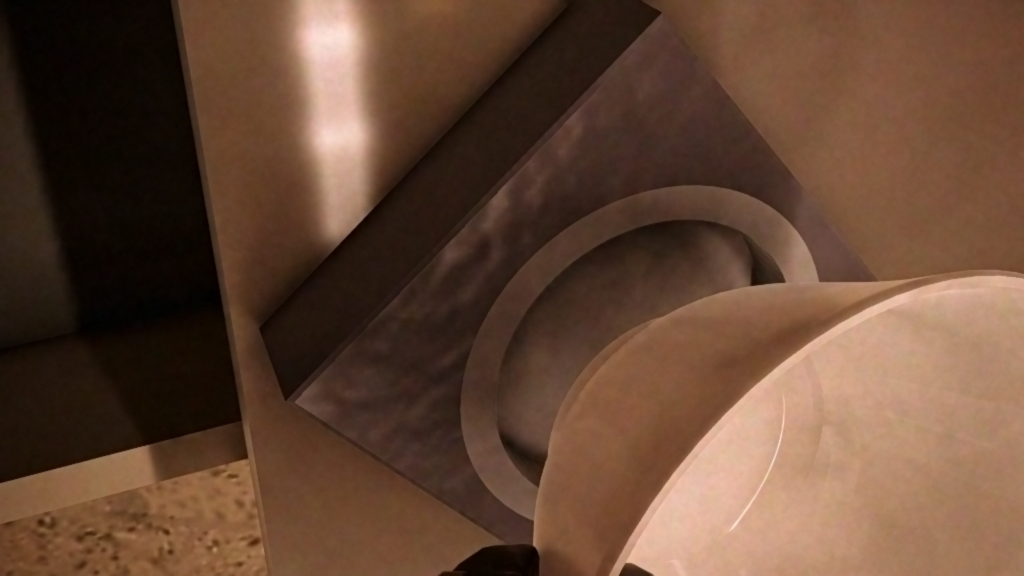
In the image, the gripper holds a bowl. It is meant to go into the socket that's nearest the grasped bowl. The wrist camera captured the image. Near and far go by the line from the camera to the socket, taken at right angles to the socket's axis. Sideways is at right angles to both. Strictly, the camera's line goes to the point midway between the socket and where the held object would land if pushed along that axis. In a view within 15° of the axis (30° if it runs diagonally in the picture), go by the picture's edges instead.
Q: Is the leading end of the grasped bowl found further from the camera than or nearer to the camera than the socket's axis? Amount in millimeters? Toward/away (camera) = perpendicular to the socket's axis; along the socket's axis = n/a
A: 16.0 mm nearer

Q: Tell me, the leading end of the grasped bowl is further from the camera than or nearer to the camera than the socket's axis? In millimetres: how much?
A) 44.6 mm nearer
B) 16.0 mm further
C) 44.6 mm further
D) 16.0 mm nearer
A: D

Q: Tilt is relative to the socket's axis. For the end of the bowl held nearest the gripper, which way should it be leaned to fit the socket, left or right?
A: left

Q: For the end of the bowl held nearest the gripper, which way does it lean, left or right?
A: right

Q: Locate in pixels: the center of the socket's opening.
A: (649, 370)

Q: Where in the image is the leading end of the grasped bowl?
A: (657, 429)

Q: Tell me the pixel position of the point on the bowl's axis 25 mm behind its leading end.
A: (726, 486)

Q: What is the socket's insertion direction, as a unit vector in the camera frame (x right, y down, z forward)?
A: [-0.36, -0.46, 0.81]

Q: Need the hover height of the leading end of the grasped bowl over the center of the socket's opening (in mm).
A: 32.7

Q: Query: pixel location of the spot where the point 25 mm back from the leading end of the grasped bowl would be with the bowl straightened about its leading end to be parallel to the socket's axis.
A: (714, 498)

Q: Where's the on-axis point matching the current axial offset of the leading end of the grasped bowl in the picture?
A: (715, 444)
